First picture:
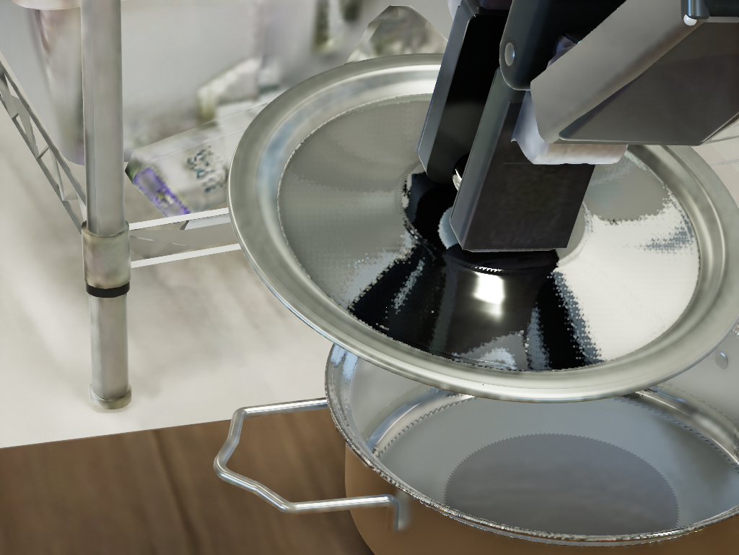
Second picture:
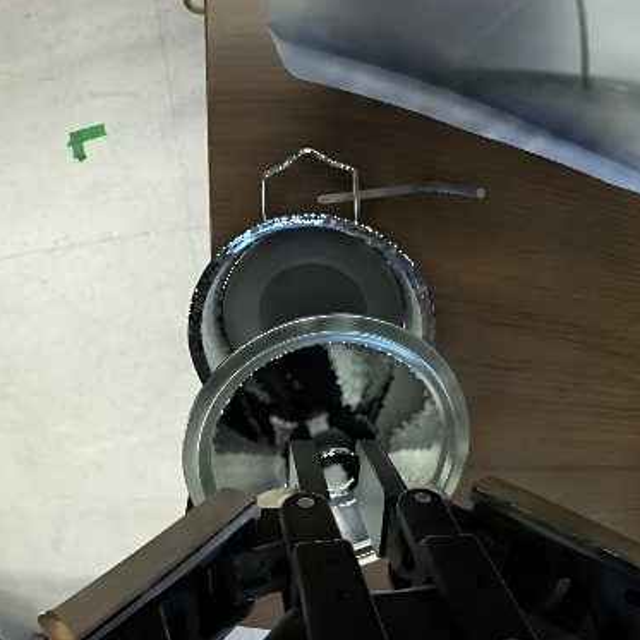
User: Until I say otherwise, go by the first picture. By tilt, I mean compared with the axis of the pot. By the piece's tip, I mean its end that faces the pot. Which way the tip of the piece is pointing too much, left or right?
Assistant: It points too much to the left.
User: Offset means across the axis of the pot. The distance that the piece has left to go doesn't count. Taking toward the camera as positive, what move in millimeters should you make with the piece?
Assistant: -16.5 mm
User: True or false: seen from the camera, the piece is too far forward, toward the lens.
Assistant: True
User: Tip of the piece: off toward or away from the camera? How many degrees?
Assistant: Away, 7°
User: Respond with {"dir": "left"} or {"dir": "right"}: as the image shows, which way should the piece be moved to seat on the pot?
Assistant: {"dir": "right"}
